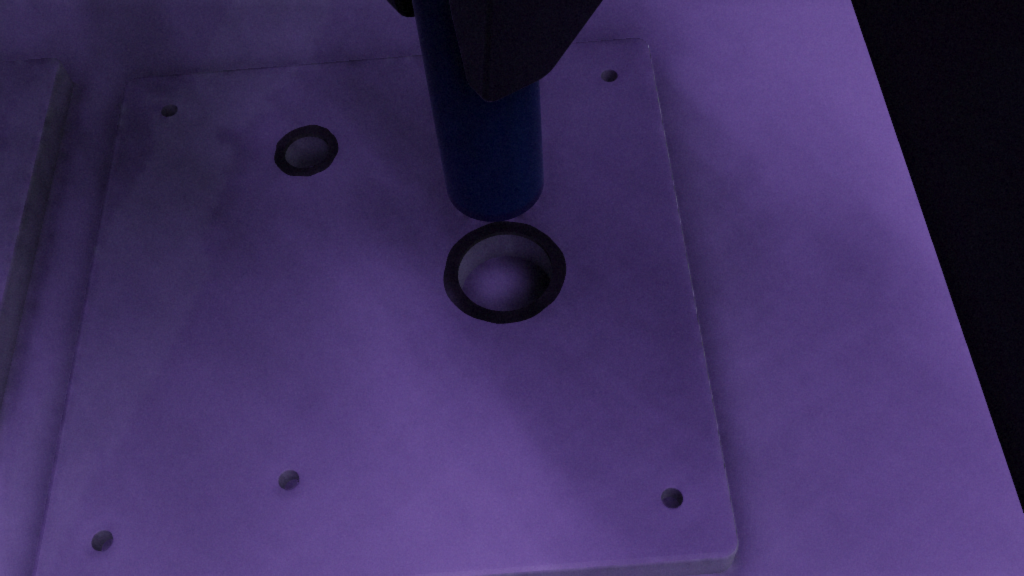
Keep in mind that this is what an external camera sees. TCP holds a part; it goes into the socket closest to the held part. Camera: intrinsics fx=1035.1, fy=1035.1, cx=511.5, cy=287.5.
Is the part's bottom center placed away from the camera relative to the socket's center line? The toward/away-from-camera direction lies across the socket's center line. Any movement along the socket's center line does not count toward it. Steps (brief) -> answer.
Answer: Bottom at x=495, y=183, socket at x=504, y=270
Gap along the axis ≈ 22.2 mm
Pushed straight in, it lands at x=502, y=258
Its miss has a component of 11.8 px away from the camera
Scale that way ≈ 4.6 px/mm
Offset = 11.8 / 4.6 = 2.6 mm
So: Yes
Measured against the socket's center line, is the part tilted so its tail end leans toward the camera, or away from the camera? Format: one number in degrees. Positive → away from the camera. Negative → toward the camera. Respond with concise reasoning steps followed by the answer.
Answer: Bottom at x=495, y=183
10 mm back along its center line: x=490, y=144
If it were straight, that would be at x=491, y=143
The difference has a component of 0.7 px toward the camera
At about 4.96 px/mm, that's 0.7 / 4.96 = 0.1 mm
Its tail end leans asin(0.1 / 10) = 1° that way, so its bottom points away from the camera
So: -1
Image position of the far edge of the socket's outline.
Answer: x=500, y=231
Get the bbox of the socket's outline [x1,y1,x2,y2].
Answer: [457, 231, 551, 311]
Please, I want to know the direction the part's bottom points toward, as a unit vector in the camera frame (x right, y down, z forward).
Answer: [0.06, 0.52, 0.85]
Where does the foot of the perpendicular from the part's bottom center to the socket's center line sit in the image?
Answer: x=497, y=195
